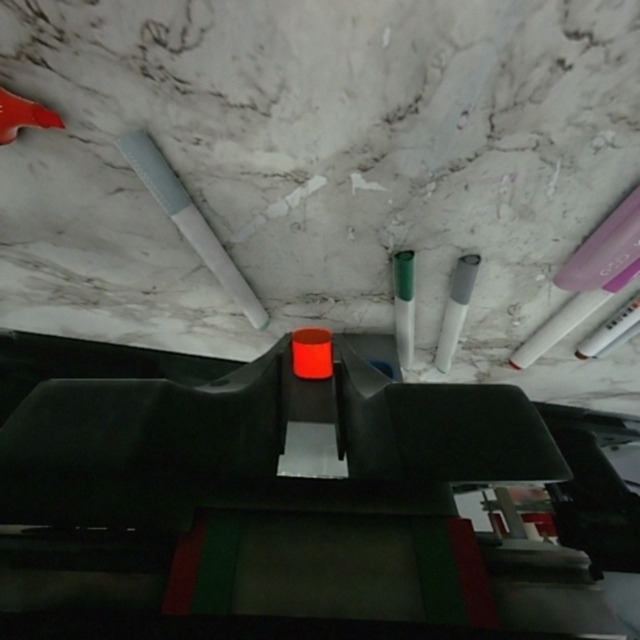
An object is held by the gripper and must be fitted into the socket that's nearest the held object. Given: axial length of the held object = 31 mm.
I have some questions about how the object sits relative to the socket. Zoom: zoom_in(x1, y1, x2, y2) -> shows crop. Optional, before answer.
zoom_in(270, 340, 370, 440)
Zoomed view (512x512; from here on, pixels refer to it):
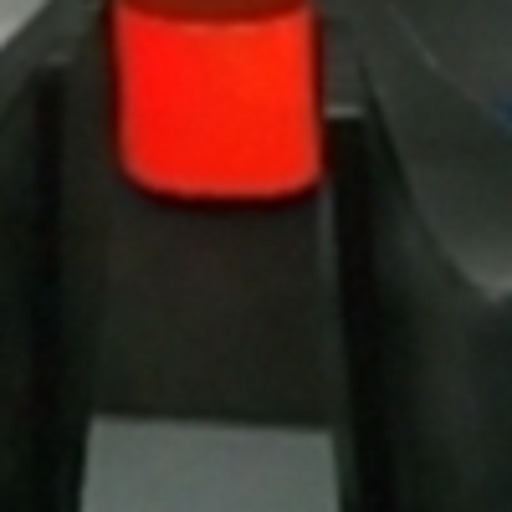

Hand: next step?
Tilt the object's back end 7 degrees closer to the camera, pivoting on its leading end. Move the object 4 mm farther from the camera. Then guide it straight in.

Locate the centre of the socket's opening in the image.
[225, 154]

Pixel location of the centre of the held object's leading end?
[226, 143]

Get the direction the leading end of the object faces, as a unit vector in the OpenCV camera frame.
[0.03, 0.76, 0.65]

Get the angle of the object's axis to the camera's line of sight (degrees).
38 degrees

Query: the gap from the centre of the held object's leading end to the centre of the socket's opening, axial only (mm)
9 mm

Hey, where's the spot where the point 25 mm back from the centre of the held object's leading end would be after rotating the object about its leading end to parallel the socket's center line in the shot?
[216, 32]

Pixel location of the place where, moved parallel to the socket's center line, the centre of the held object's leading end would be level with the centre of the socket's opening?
[228, 176]
